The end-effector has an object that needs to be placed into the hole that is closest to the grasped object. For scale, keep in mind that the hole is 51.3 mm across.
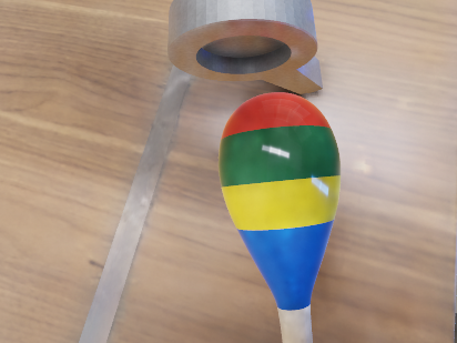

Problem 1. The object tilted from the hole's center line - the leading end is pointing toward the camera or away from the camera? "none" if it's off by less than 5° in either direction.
none
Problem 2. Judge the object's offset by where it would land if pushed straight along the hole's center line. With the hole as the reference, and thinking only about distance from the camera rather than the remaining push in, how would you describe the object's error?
Closer to the camera than the target
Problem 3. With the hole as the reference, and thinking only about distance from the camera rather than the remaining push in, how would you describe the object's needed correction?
Further from the camera
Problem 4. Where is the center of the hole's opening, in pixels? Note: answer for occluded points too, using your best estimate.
[244, 57]
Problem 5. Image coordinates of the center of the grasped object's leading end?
[271, 95]
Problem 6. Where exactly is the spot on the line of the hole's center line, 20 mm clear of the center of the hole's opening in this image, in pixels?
[246, 92]
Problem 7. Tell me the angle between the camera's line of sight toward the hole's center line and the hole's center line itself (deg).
67
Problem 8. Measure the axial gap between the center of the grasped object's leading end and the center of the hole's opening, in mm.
24
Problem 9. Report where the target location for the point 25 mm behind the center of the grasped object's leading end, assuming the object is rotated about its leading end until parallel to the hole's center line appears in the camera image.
[276, 146]
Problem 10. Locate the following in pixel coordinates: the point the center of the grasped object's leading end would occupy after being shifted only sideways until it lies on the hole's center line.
[246, 100]
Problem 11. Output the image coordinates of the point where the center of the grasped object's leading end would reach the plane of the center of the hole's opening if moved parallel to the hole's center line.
[268, 51]
